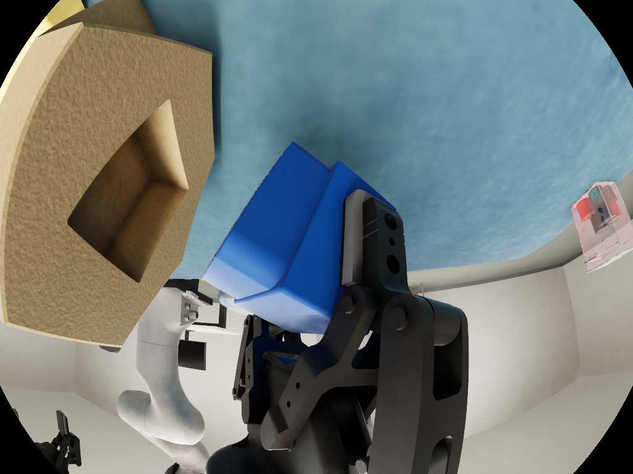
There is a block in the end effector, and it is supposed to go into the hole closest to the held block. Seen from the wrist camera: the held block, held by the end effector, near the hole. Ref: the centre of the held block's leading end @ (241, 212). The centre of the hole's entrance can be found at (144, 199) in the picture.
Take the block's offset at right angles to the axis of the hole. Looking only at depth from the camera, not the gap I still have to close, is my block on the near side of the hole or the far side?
It's on the far side.

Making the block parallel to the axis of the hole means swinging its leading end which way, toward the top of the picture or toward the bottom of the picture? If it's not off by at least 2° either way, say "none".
Down

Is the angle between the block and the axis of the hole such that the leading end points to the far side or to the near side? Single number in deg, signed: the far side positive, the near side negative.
-12.7

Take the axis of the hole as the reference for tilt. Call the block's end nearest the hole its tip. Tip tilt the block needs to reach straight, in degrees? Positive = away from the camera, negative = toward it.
+12.7°

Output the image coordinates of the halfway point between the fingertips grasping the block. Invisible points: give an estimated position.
(322, 229)

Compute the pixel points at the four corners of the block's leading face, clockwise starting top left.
(298, 133), (200, 280), (218, 250), (252, 195)

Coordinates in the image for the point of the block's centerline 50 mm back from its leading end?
(329, 269)

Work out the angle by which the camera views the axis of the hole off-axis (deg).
55.5°

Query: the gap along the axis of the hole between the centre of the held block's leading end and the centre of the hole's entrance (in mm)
45 mm

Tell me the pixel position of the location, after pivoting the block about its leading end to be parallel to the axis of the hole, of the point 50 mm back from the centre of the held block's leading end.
(348, 248)

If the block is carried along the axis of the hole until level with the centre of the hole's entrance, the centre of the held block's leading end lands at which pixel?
(157, 185)

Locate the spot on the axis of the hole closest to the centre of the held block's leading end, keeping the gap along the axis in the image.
(231, 230)
